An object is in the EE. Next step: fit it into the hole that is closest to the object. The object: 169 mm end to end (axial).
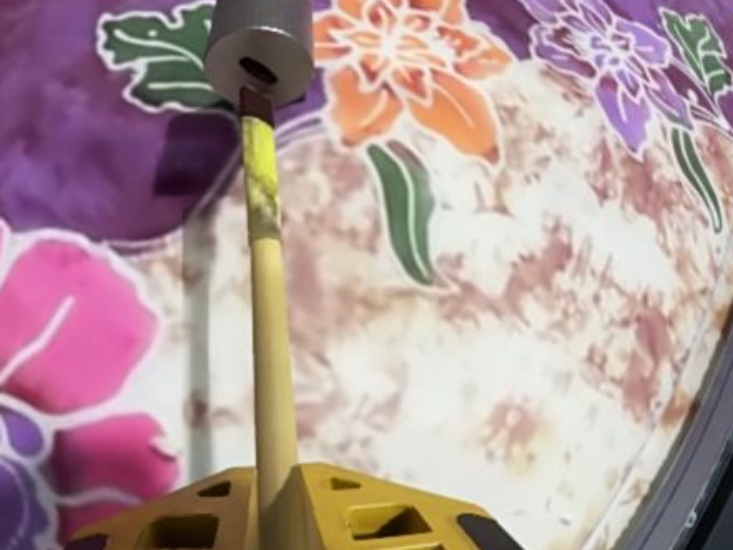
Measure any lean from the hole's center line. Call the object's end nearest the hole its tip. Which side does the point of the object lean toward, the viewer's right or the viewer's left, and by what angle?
The viewer's left, 6°
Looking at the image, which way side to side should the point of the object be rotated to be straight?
Right
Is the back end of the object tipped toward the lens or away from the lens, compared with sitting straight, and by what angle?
Away from the lens, 8°
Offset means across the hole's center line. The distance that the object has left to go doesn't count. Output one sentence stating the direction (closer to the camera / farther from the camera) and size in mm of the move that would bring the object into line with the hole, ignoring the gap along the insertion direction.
Move it 6.0 mm closer to the camera.
